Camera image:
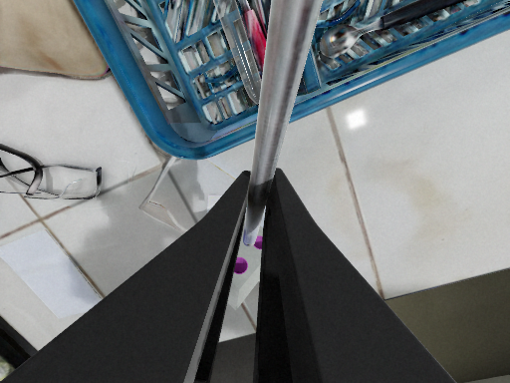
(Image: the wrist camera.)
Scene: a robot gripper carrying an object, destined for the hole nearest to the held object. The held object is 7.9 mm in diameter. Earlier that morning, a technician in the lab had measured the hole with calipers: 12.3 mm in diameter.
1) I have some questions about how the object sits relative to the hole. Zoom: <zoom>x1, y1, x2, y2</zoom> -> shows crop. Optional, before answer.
<zoom>210, 190, 310, 290</zoom>
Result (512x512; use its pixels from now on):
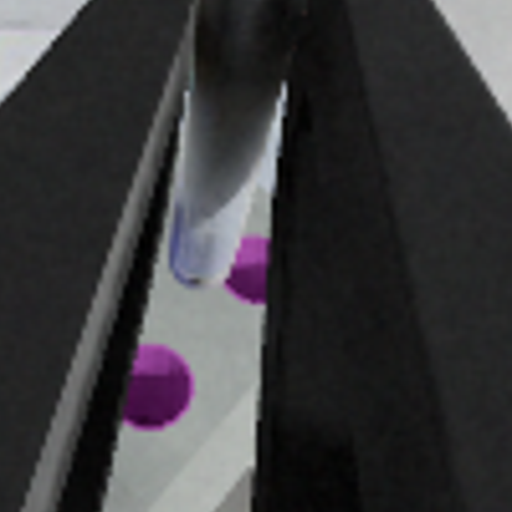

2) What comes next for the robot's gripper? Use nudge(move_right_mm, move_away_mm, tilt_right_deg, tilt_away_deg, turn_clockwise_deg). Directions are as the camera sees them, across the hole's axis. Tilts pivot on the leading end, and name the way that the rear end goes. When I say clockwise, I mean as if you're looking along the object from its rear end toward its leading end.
nudge(-4.0, 2.9, 0, 12, 0)

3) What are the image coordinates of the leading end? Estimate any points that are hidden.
(200, 259)

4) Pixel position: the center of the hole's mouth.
(149, 385)

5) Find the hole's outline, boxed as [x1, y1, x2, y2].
[108, 347, 190, 426]

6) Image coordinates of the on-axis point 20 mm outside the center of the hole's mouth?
(159, 317)

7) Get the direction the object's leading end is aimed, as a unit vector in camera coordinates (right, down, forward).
[-0.10, 0.59, 0.80]

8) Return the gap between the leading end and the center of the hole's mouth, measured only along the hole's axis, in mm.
40

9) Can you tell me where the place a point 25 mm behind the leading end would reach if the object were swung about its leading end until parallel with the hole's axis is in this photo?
(225, 123)

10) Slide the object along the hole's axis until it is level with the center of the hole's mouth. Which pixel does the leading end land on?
(173, 408)
